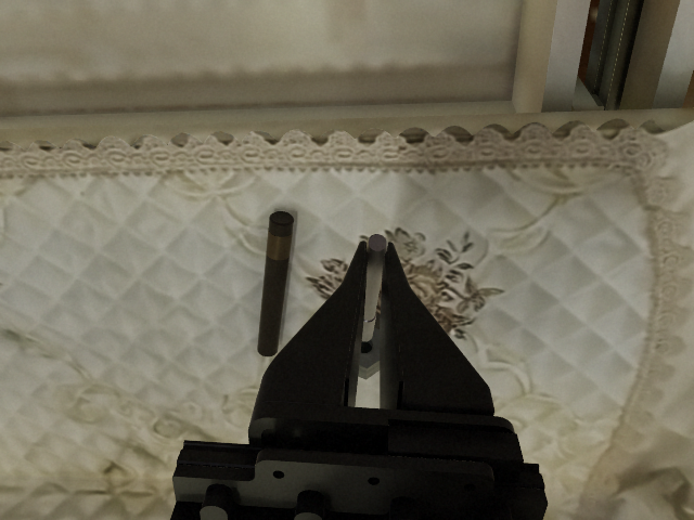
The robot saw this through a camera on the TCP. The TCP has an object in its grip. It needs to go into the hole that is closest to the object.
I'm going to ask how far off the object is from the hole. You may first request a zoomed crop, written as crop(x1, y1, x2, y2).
crop(320, 270, 430, 380)
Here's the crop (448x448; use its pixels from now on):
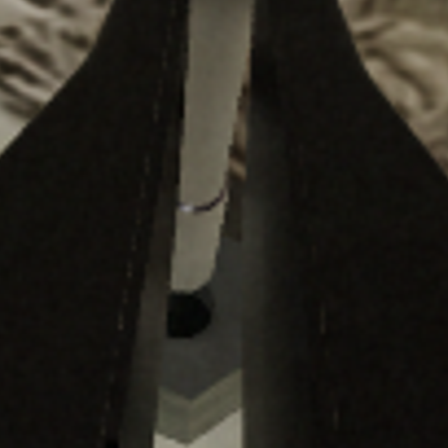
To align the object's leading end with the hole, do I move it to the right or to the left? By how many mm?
left, 0.2 mm
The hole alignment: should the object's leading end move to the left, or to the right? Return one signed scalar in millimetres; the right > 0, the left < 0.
-0.2
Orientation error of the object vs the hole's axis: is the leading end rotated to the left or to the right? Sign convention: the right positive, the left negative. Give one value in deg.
-1
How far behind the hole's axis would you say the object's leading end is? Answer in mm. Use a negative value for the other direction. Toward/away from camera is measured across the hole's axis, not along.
0.4
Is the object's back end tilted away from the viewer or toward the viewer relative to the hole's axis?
toward
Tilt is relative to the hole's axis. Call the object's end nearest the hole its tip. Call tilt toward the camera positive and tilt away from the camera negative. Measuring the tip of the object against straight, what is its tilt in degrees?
-5°
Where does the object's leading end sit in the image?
(184, 262)
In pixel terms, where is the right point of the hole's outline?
(215, 307)
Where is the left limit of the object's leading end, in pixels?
(154, 260)
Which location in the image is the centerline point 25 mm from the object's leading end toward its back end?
(189, 223)
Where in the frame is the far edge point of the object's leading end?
(186, 232)
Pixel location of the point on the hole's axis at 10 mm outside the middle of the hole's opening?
(181, 286)
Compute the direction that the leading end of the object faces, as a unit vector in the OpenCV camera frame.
[0.00, 0.32, 0.95]
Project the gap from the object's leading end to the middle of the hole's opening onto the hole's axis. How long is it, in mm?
21.5 mm
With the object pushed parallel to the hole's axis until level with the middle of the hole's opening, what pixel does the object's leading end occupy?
(181, 302)
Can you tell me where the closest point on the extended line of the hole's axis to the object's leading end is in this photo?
(182, 264)
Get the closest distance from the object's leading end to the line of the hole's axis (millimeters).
0.4 mm
